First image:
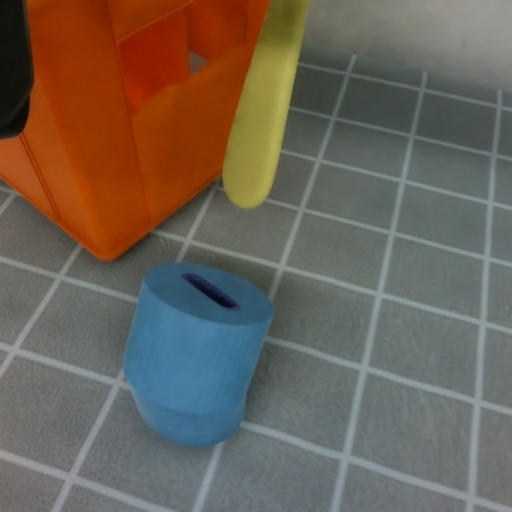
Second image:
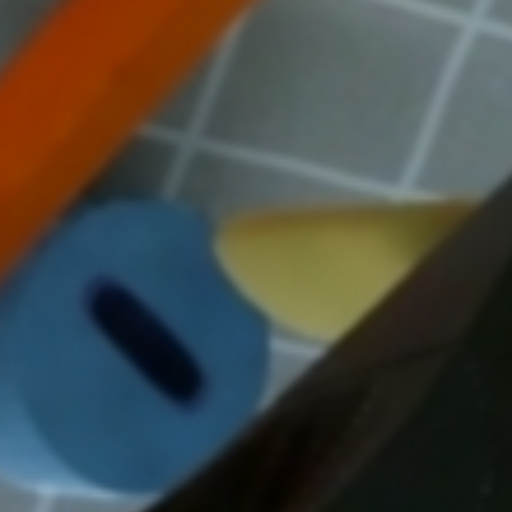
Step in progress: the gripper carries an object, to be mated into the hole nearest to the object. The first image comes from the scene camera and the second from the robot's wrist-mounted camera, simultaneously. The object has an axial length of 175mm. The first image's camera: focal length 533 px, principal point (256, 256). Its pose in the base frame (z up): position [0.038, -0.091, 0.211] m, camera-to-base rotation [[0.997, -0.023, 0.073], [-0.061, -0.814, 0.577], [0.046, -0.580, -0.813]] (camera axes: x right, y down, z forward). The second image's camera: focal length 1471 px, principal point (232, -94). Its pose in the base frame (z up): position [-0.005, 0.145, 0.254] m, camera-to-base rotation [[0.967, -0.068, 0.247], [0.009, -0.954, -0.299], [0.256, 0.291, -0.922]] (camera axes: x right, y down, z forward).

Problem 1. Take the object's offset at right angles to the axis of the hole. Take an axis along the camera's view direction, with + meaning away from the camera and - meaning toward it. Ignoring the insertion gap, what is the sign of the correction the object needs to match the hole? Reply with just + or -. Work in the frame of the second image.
-
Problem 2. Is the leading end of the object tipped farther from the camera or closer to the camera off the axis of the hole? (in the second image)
farther
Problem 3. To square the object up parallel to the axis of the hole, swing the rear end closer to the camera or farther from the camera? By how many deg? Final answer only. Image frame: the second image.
farther, 4°
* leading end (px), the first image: (239, 206)
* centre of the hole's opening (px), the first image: (210, 290)
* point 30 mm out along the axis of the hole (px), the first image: (234, 210)
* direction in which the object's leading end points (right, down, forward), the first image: [-0.23, 0.91, 0.35]
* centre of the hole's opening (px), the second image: (147, 342)
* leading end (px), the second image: (245, 280)
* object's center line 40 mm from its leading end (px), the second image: (389, 261)
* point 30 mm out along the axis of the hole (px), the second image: (239, 330)
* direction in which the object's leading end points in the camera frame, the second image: [-0.44, 0.28, 0.86]
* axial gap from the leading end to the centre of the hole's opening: 30 mm
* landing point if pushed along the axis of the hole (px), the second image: (154, 298)
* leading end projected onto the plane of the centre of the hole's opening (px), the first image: (216, 284)
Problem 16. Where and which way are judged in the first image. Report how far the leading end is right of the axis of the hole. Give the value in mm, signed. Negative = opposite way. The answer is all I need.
1
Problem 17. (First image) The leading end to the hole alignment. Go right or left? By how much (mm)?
left, 1 mm
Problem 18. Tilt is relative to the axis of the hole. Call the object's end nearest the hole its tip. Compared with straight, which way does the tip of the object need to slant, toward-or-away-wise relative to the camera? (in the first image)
Toward the camera
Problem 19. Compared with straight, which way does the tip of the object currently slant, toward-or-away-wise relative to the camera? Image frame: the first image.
Away from the camera
